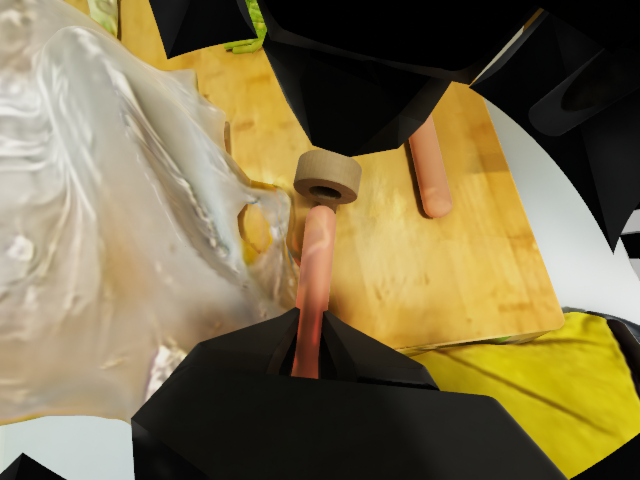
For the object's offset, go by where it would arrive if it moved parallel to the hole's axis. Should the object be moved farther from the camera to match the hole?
No

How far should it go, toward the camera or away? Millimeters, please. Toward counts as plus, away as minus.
+2.9 mm

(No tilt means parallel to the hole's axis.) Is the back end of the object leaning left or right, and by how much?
Right, 5°

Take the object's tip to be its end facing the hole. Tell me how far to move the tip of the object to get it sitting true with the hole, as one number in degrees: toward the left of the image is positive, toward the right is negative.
-5°
